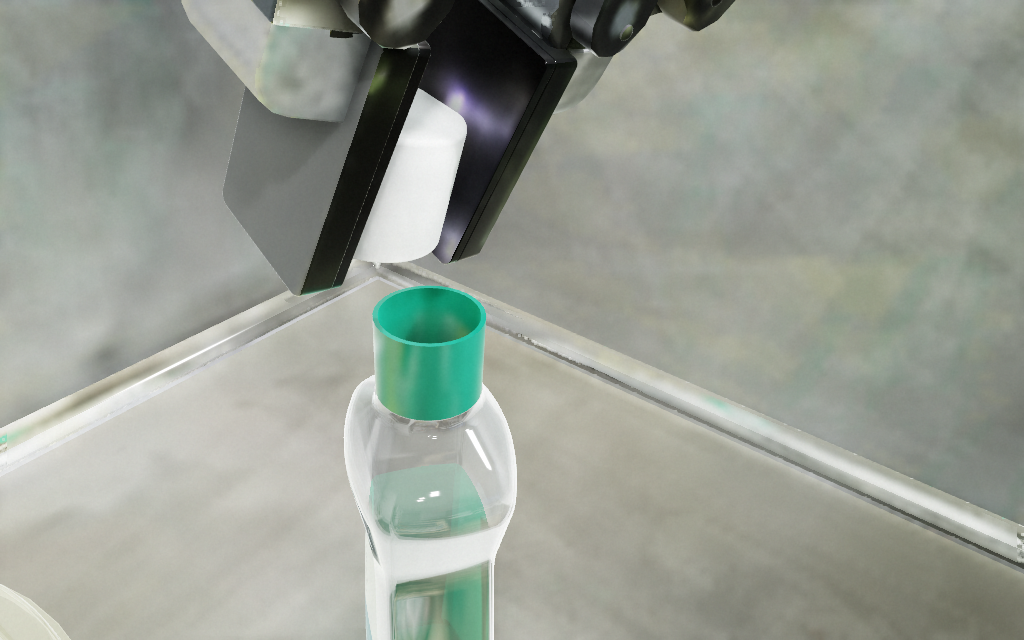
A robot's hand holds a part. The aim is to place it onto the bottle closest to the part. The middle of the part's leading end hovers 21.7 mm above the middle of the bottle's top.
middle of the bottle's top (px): (429, 314)
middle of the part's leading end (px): (365, 221)
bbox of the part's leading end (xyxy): [286, 184, 438, 263]
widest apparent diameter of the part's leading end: 155 px
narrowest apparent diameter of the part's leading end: 73 px
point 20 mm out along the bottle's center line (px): (430, 210)
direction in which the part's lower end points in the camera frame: [-0.28, 0.79, 0.55]
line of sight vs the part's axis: 61.2 degrees
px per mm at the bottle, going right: 5.6
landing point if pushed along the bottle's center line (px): (370, 339)
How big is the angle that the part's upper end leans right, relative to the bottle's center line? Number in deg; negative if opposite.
12.1
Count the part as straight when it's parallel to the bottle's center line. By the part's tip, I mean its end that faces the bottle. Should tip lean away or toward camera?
toward
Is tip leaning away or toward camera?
away
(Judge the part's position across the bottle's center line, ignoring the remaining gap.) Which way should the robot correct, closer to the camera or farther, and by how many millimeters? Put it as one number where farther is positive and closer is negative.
+8 mm
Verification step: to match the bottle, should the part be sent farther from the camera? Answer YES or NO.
YES
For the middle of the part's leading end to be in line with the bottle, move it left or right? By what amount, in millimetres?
right, 10 mm
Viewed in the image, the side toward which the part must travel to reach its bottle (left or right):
Right
